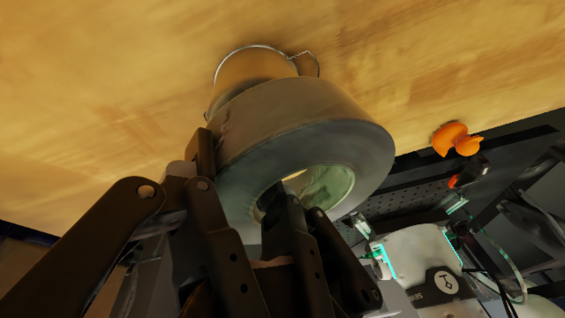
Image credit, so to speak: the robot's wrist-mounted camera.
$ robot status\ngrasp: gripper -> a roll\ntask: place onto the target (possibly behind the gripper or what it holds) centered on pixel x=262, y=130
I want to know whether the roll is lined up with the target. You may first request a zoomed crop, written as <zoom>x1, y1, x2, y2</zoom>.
<zoom>160, 0, 460, 300</zoom>
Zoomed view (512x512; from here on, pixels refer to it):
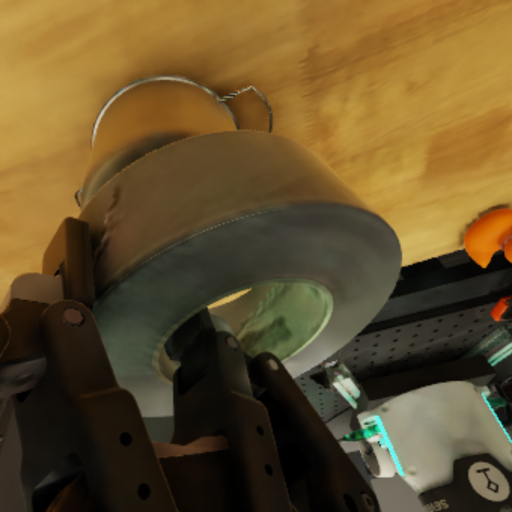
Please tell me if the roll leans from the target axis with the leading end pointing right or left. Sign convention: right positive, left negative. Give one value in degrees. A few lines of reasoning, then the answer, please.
Leading end at (212,265)
30 mm back along its center line: (232,311)
If it were straight, that would be at (221,312)
The difference has a component of 11.0 px right
At about 2.21 px/mm, that's 11.0 / 2.21 = 5.0 mm
Its tail end leans asin(5.0 / 30) = 10° that way, so its leading end points left
Answer: -10
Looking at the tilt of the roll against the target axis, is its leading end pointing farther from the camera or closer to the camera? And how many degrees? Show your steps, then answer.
Leading end at (212,265)
30 mm back along its center line: (232,311)
If it were straight, that would be at (221,312)
The difference has a component of 1.7 px farther from the camera
At about 1.3 px/mm, that's 1.7 / 1.3 = 1.3 mm
Its tail end leans asin(1.3 / 30) = 2° that way, so its leading end points closer to the camera
Answer: closer, 2 degrees
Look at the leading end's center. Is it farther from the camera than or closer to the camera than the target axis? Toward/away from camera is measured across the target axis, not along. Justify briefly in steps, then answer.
Leading end at (212,265), target at (175,222)
Gap along the axis ≈ 16.2 mm
Pushed straight on, it lands at (208,244)
Its miss has a component of 26.7 px farther from the camera
Scale that way ≈ 1.47 px/mm
Offset = 26.7 / 1.47 = 18.2 mm
Answer: farther
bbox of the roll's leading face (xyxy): [63, 128, 339, 342]
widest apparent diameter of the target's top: 180 px
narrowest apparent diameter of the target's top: 145 px
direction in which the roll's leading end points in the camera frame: [-0.30, -0.71, 0.63]
